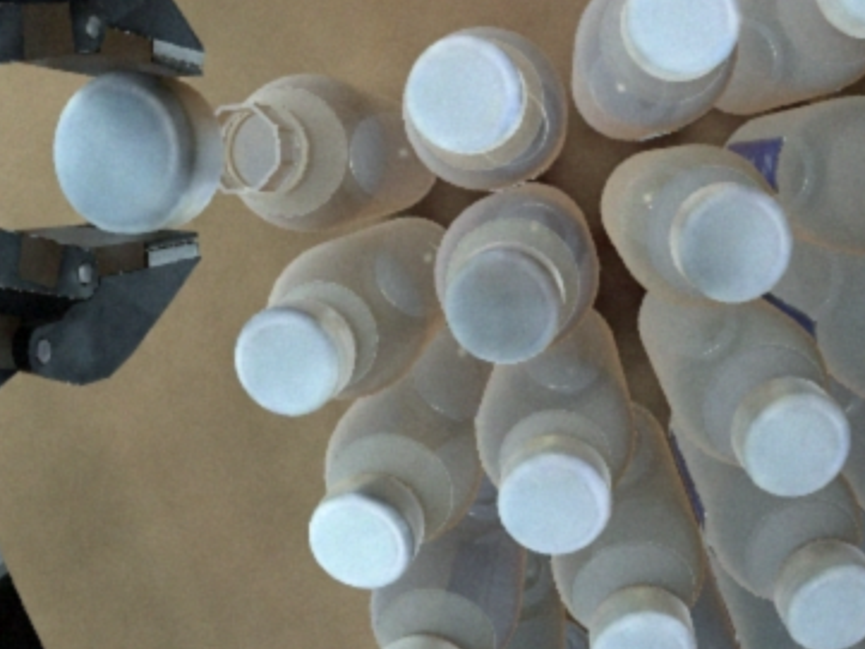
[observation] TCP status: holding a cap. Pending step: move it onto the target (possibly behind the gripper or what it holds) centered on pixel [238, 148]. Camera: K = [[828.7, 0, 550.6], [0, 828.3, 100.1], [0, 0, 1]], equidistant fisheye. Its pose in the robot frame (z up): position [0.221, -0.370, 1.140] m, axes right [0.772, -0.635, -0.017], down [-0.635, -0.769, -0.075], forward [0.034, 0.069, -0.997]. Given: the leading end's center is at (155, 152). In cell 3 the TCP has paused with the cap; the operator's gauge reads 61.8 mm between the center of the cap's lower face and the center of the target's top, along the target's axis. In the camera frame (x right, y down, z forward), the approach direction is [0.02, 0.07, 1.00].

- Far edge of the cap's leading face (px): (90, 149)
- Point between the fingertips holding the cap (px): (139, 152)
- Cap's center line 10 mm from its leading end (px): (135, 152)
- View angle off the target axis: 23°
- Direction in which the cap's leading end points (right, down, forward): [-0.04, 0.07, 1.00]
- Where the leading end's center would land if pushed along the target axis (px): (258, 155)

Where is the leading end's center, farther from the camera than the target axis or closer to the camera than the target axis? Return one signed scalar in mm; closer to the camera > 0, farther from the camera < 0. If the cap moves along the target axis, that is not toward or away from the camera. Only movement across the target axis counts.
+6.3

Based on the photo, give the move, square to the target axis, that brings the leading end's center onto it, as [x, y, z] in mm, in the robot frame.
[-3.5, 5.5, 0.0]

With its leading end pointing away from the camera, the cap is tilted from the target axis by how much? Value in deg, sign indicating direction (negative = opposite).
+3

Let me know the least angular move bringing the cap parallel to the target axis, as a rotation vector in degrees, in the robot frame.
[-2, -2, 0]

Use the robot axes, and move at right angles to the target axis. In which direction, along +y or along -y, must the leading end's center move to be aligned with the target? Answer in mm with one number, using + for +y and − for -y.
+5.5
